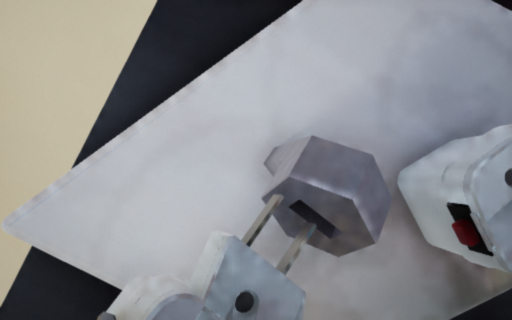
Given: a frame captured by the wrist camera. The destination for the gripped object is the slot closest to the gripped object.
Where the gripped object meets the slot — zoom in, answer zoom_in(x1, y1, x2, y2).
zoom_in(180, 90, 410, 320)
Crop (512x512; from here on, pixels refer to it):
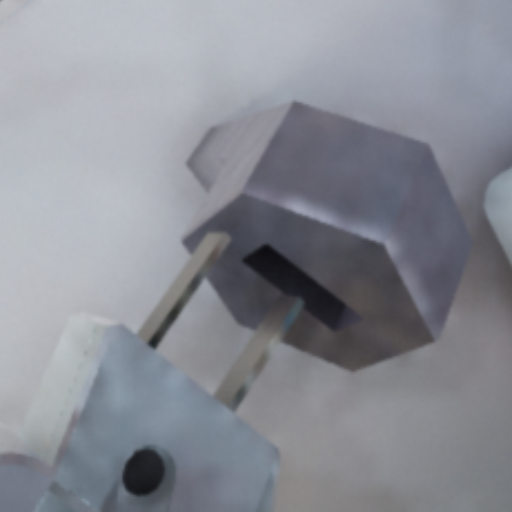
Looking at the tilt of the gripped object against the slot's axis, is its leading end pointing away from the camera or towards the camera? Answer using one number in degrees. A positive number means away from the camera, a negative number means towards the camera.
-17
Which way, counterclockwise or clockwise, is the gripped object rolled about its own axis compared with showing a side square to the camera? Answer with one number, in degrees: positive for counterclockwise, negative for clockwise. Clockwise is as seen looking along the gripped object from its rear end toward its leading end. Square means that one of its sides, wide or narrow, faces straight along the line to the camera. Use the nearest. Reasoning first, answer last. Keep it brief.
Across its leading end, its midline runs from (216, 231) to (296, 300)
Square to the camera, that would run from (209, 234) to (304, 299)
So it's rolled about 24° clockwise
=> -24
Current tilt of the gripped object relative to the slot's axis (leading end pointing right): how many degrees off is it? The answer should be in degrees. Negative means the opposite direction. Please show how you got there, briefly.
Leading end at (256, 266)
30 mm back along its center line: (112, 481)
If it were straight, that would be at (139, 485)
The difference has a component of 30.0 px left
At about 9.38 px/mm, that's 30.0 / 9.38 = 3.2 mm
Its rear end leans asin(3.2 / 30) = 6° that way, so its leading end points right
=> 6
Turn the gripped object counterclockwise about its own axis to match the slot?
yes
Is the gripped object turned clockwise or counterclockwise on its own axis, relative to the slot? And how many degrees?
10 deg clockwise
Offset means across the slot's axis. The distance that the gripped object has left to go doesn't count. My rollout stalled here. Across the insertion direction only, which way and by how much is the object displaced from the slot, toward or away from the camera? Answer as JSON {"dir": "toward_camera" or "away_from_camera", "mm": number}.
{"dir": "toward_camera", "mm": 2.1}
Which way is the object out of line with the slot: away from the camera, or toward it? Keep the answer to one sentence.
It is out of line toward the camera.
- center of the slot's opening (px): (301, 289)
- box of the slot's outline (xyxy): [240, 243, 364, 332]
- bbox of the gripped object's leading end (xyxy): [207, 231, 306, 302]
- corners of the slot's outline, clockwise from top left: (240, 260), (266, 243), (364, 318), (334, 332)
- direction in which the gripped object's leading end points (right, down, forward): [0.57, -0.76, 0.30]
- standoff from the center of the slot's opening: 1.5 mm
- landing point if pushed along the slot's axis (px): (261, 257)
